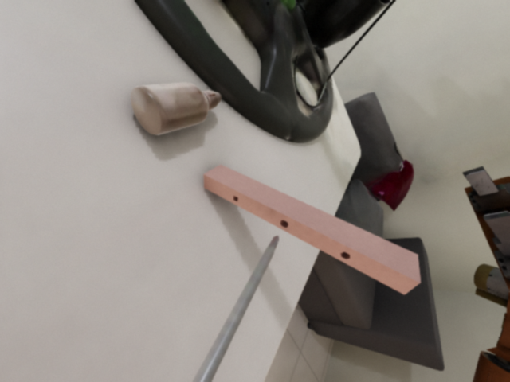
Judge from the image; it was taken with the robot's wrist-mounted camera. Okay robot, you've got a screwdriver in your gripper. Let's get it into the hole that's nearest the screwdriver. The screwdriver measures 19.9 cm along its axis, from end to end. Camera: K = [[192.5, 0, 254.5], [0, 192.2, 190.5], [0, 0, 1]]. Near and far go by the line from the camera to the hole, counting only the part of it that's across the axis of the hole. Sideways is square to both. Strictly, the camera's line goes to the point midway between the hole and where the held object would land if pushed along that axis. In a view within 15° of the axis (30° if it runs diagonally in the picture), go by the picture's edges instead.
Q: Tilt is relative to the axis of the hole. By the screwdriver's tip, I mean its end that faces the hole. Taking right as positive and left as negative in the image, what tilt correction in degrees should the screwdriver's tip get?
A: 5°
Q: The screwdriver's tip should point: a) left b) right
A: b
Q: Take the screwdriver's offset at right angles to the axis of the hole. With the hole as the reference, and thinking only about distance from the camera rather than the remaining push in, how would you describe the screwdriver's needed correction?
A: Closer to the camera
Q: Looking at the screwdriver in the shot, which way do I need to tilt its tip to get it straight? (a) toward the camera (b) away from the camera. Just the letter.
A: a
